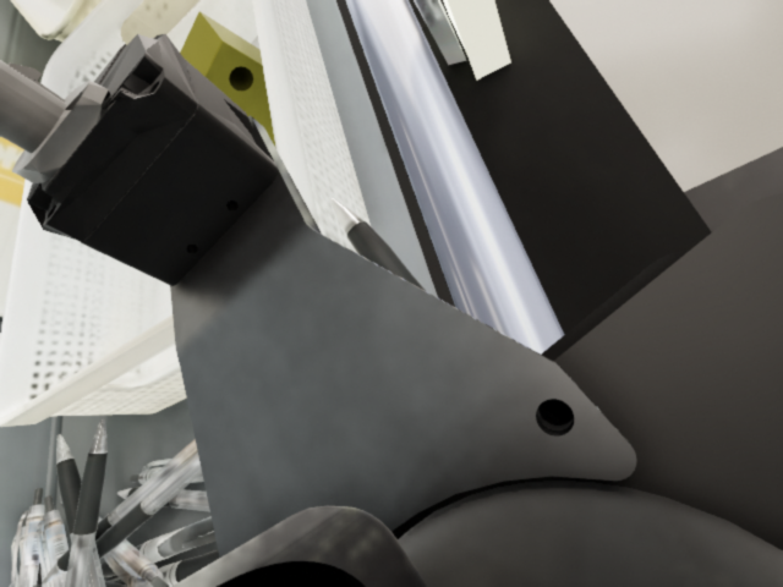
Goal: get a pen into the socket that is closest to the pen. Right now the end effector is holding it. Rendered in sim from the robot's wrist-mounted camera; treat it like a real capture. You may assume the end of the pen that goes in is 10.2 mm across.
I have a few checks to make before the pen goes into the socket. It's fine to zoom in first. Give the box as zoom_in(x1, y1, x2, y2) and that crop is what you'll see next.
zoom_in(140, 0, 450, 310)
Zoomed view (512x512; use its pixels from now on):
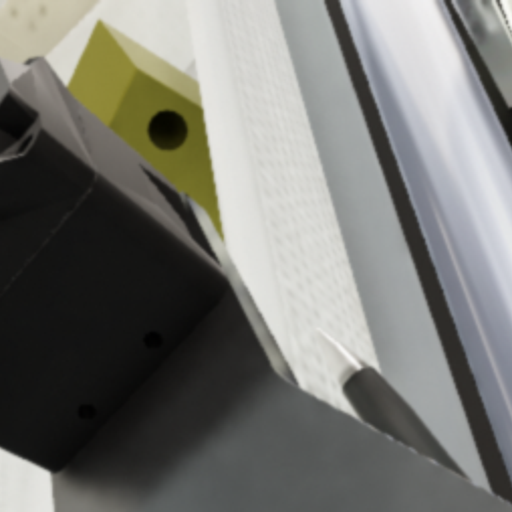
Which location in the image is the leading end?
(317, 330)
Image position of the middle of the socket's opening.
(168, 130)
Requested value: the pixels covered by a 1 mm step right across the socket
3.4
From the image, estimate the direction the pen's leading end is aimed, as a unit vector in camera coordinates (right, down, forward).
[-0.59, -0.74, 0.32]
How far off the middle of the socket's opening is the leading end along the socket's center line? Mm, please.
105 mm
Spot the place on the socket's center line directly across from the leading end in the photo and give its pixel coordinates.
(322, 338)
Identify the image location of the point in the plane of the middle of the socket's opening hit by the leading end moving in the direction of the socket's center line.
(162, 122)
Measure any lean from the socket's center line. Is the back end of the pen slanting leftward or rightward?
It slants rightward.
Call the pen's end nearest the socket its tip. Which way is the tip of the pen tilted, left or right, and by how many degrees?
Left, 7 degrees
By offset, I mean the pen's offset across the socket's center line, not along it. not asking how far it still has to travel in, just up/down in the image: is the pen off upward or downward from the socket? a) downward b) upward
b
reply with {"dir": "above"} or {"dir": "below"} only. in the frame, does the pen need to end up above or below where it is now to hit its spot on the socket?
{"dir": "below"}
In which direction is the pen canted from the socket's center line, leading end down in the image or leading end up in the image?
Up
